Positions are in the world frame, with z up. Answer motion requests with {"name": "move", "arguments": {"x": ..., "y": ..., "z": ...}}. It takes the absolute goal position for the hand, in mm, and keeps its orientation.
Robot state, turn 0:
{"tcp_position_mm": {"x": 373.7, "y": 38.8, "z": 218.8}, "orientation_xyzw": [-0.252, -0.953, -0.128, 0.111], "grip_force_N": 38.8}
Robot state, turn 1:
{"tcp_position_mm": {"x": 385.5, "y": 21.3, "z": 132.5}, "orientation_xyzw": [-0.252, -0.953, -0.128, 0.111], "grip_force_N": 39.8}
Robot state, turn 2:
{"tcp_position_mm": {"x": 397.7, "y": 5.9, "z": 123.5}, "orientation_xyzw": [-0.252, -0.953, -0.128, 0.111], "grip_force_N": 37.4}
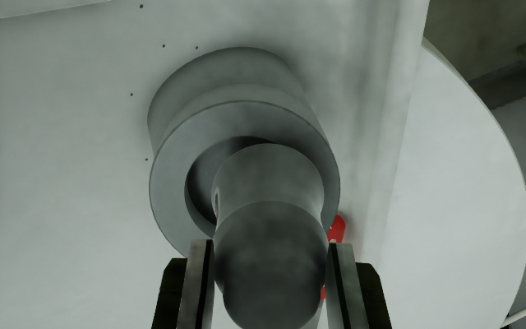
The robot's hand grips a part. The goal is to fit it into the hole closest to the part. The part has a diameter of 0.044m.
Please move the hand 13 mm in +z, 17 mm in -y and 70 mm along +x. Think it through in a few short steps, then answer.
Now at {"x": 397.7, "y": 5.9, "z": 123.5}
Move by {"x": 70.0, "y": -17.0, "z": 13.0}
x: 397.7 + 70.0 = 467.7
y: 5.9 - 17.0 = -11.1
z: 123.5 + 13.0 = 136.5
Answer: {"name": "move", "arguments": {"x": 467.7, "y": -11.1, "z": 136.5}}

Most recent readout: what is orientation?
[-0.252, -0.953, -0.128, 0.111]

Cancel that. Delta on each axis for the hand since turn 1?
{"x": 12.2, "y": -15.4, "z": -9.0}
